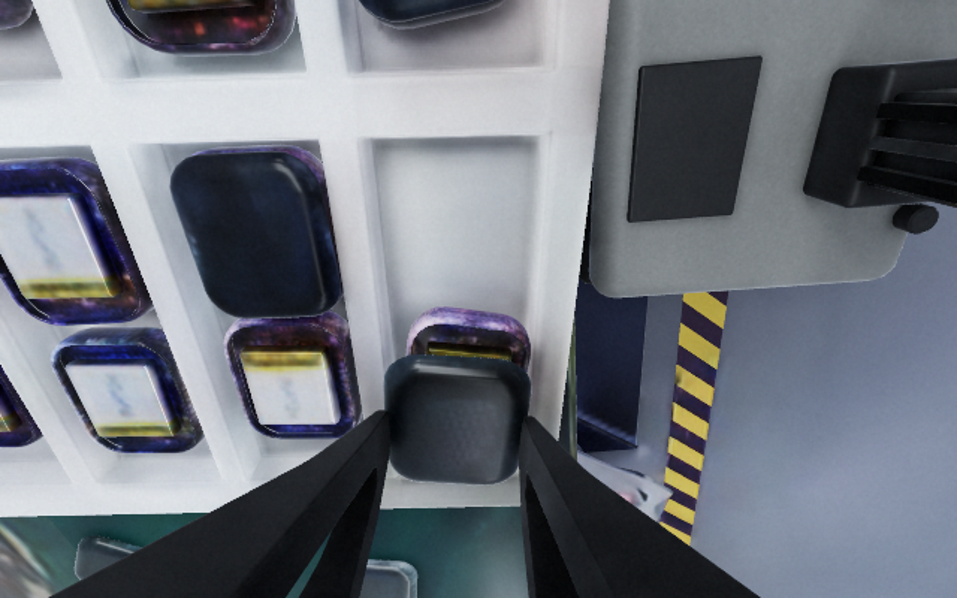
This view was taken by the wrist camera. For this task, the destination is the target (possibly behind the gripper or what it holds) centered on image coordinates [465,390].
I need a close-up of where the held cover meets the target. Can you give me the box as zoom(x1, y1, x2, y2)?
zoom(370, 270, 610, 510)
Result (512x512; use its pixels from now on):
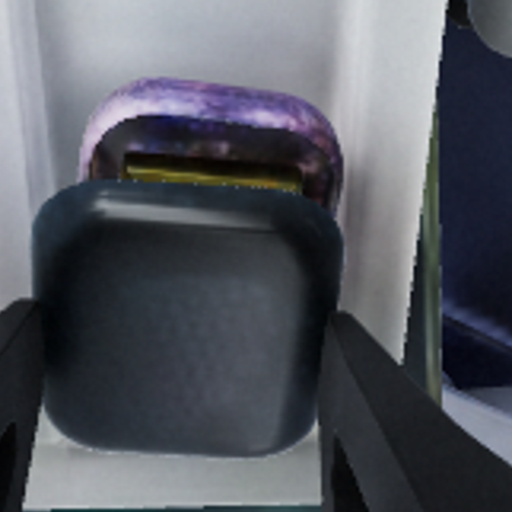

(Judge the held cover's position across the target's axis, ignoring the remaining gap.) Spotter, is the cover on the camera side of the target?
Yes

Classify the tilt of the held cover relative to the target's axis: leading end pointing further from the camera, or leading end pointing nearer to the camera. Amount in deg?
nearer, 4°

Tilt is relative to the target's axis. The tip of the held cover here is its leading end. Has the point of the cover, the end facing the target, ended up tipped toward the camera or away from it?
Toward the camera

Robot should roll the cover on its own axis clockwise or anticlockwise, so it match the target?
clockwise

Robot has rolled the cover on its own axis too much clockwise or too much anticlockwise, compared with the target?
anticlockwise

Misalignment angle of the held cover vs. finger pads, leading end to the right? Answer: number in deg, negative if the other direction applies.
0

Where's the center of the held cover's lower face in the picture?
[184, 326]

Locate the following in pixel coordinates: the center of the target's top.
[203, 255]

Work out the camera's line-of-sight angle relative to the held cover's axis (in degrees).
46°

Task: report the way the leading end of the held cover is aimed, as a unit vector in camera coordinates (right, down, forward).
[0.01, -0.50, 0.87]
